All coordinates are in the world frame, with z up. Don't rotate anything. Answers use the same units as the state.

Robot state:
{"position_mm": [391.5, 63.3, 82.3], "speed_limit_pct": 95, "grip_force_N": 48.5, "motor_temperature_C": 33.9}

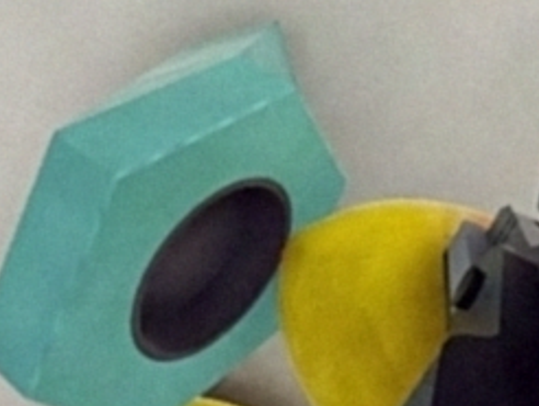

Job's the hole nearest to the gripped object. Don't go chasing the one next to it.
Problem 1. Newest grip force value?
48.5 N
